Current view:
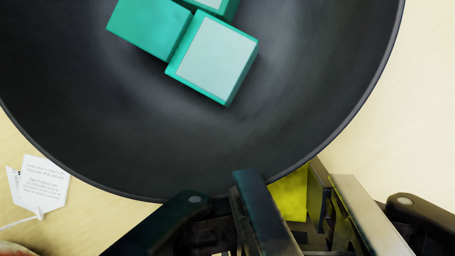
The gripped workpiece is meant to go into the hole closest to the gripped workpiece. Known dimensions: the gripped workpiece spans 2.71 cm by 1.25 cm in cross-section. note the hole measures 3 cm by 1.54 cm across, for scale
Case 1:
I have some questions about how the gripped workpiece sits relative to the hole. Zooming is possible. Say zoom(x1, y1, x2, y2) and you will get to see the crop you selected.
zoom(190, 126, 320, 256)
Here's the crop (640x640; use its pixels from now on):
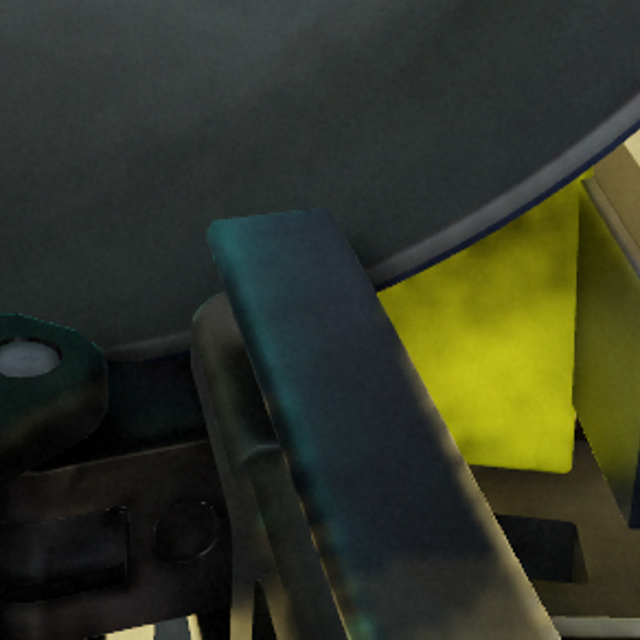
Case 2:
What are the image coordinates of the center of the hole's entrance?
(425,535)
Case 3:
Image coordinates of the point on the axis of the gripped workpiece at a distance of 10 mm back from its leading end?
(436,343)
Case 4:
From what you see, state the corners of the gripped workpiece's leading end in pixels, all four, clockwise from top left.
(300,407), (561,432), (571,477), (290,449)
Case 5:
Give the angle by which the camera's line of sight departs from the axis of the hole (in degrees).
68.4
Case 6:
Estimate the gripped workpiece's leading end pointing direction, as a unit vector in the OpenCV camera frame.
[-0.05, 0.99, 0.10]
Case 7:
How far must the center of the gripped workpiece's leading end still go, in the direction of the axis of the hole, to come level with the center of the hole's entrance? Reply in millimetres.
7.4 mm
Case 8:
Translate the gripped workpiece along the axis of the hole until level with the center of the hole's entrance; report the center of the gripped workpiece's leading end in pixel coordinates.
(425,512)
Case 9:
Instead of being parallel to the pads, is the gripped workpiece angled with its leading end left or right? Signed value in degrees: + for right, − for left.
-1.9
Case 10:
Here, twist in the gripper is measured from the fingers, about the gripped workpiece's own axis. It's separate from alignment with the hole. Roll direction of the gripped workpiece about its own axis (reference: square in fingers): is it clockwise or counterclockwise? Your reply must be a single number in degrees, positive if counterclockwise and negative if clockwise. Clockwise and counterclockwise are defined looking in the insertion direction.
-9.8
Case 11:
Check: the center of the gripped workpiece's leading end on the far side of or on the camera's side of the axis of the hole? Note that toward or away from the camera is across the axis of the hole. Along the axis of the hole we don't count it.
far side
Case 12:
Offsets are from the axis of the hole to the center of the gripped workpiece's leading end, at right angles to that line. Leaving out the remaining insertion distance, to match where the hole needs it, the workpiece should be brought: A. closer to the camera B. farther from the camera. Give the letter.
A
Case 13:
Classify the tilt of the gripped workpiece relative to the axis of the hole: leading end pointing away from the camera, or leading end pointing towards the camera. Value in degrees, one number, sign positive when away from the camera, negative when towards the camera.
1.0
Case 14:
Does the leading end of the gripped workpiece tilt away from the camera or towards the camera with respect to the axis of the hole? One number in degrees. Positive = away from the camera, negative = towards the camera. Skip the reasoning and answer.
1.0
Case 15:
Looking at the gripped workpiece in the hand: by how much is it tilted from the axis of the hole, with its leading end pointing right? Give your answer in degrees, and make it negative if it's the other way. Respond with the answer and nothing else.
-0.1
